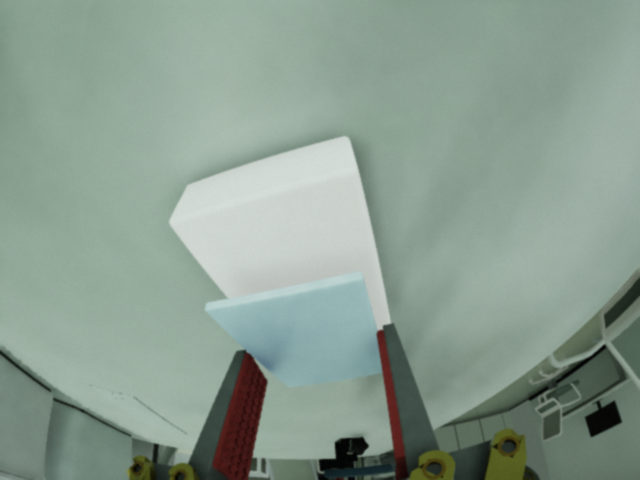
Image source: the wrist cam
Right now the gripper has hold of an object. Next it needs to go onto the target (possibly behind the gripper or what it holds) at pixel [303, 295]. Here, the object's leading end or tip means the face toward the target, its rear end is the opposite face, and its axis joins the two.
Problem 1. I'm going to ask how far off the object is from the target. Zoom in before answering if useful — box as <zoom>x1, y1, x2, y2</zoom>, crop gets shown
<zoom>90, 70, 450, 430</zoom>
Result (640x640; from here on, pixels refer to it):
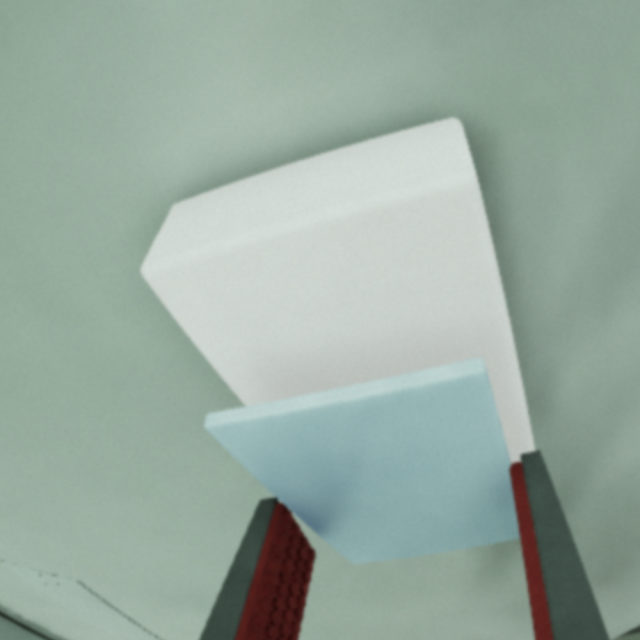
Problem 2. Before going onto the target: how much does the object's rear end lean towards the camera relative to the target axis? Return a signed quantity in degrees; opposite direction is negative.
0.2
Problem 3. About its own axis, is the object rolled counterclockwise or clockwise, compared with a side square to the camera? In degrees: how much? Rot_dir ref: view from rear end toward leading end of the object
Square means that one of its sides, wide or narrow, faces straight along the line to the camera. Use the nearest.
15.3° counterclockwise
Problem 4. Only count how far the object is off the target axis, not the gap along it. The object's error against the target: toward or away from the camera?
Away
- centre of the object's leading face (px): (398, 486)
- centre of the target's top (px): (380, 401)
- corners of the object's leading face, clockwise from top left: (204, 412), (482, 354), (527, 526), (352, 554)
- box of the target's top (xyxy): [134, 172, 539, 508]
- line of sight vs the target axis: 54.0°
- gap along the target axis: 14.3 mm
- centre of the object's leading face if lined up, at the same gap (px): (380, 453)
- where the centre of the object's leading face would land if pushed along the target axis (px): (396, 437)
